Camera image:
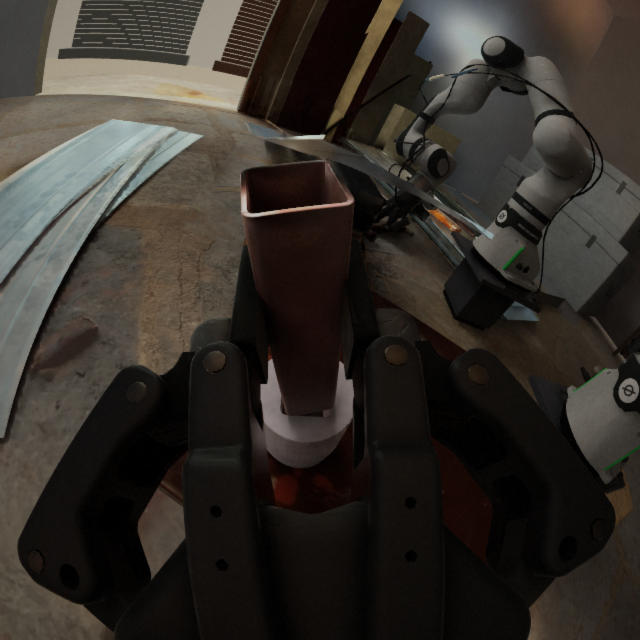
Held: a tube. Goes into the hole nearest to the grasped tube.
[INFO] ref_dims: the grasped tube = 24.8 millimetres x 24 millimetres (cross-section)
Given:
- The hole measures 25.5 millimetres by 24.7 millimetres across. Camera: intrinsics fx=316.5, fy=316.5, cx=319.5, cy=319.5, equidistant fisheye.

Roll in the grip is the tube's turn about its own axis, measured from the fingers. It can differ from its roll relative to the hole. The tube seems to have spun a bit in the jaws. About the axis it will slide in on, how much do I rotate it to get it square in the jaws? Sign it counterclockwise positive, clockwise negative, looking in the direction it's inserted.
-8°
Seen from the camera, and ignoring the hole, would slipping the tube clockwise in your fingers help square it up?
Yes
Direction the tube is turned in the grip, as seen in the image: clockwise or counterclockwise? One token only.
counterclockwise
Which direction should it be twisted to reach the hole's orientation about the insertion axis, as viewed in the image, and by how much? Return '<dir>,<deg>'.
clockwise,13
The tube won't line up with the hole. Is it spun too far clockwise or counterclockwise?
It's spun 13° too far counterclockwise.
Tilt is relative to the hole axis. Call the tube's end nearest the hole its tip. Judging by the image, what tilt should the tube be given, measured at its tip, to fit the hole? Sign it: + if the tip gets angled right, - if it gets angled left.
-6°
